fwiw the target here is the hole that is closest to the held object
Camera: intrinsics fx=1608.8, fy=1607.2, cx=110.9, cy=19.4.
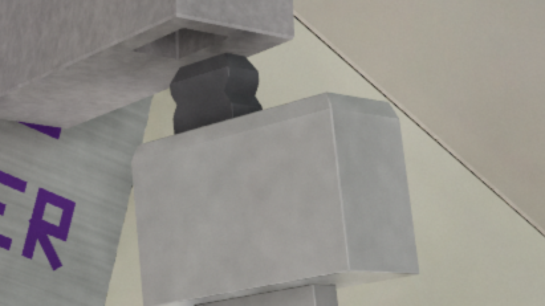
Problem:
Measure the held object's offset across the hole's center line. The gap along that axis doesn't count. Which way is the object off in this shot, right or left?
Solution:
It's off to the right.
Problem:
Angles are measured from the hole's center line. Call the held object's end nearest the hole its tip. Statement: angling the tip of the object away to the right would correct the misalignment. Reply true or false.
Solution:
true
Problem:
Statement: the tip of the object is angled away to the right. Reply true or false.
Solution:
false
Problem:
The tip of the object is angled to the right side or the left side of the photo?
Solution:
It is angled to the left side.
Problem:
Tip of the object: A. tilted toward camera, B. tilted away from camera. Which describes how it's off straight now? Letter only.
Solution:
A
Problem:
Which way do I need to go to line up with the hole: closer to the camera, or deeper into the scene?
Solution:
Deeper into the scene.
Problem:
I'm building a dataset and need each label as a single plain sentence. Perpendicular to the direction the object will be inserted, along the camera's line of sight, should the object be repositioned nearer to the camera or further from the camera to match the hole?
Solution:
It should be repositioned further from the camera.
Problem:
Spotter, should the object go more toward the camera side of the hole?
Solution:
No
